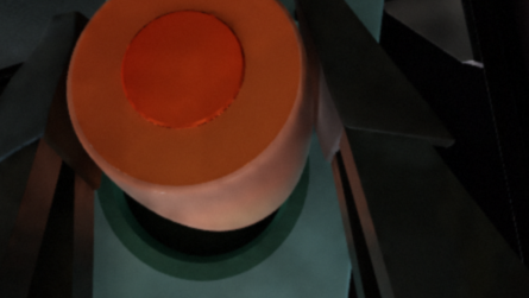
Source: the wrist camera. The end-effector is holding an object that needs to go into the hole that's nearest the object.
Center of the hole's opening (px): [201, 163]
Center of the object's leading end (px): [219, 138]
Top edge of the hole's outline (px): [201, 72]
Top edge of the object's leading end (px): [221, 57]
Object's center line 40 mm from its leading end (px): [182, 66]
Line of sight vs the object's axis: 17°
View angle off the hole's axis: 3°
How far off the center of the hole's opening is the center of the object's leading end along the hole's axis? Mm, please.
Hard to tell from nearly end-on: about 8 to 23 mm. A look from the side would help.
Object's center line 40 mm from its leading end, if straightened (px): [212, 122]
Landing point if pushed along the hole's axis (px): [221, 141]
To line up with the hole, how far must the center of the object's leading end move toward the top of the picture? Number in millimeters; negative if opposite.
-4.8
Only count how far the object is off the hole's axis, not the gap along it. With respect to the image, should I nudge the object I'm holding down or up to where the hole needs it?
down
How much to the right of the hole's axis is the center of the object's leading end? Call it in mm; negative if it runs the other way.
4.5
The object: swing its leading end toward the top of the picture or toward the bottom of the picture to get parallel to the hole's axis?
Up
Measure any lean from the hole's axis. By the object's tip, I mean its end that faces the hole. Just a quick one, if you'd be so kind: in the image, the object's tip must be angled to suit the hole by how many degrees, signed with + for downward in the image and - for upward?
-12°
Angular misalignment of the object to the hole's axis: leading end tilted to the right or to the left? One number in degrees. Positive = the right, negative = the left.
7
